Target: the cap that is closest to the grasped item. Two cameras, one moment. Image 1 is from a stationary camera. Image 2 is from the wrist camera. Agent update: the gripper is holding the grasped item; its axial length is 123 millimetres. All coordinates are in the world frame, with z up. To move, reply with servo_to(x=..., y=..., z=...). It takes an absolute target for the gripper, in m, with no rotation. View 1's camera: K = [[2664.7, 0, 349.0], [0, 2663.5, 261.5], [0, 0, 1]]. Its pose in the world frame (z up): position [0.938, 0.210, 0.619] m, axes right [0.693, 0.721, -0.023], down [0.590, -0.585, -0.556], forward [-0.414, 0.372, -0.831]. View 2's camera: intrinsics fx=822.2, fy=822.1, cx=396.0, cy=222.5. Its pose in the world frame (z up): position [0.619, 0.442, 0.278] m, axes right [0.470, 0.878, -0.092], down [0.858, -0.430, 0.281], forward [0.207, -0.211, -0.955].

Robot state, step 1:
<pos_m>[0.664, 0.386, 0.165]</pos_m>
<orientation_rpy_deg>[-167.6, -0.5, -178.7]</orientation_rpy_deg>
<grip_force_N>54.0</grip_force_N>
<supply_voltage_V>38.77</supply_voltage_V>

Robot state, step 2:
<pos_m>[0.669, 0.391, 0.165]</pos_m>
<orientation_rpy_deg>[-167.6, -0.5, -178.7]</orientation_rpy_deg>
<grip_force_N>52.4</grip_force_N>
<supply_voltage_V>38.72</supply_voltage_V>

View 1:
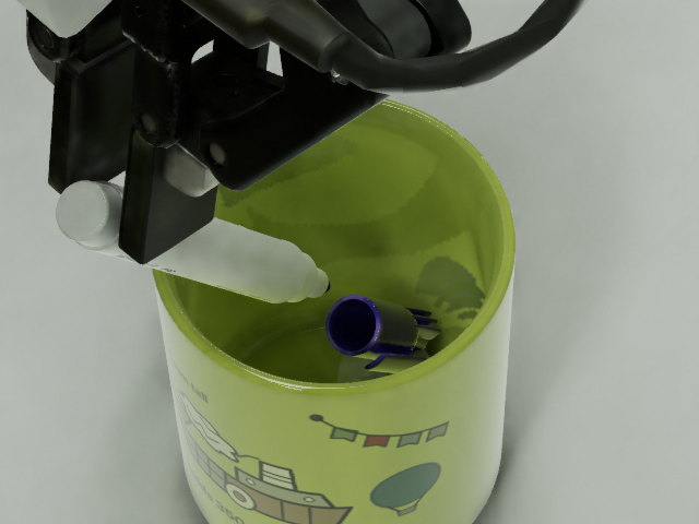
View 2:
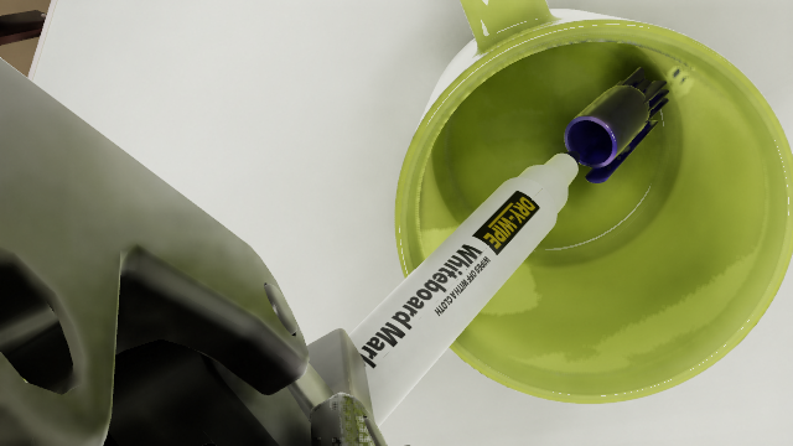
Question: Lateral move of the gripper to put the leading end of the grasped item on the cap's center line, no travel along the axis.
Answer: servo_to(x=0.672, y=0.385, z=0.161)

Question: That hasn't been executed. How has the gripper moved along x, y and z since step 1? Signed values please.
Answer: [0.005, 0.005, 0.000]
